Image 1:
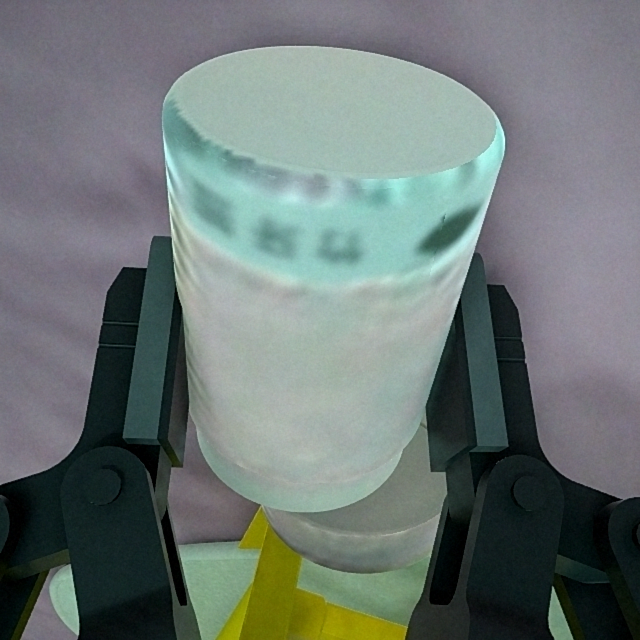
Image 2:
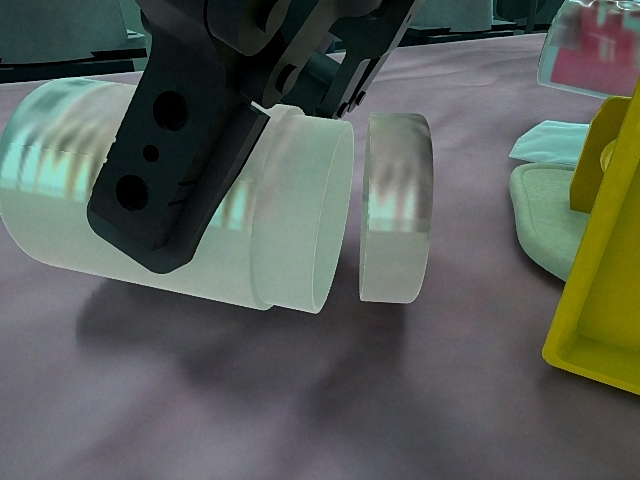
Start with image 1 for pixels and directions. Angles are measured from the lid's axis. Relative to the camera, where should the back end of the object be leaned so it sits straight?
Away from the camera
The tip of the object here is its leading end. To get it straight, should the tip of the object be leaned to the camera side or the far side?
Lean it 6° to the camera side.
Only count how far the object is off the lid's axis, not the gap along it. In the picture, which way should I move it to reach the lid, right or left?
right
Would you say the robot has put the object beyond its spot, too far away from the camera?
Yes
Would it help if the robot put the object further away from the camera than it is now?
No
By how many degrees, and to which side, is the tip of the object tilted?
8° to the left
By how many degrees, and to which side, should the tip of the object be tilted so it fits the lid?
8° to the right
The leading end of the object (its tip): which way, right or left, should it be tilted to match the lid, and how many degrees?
Right, 8°
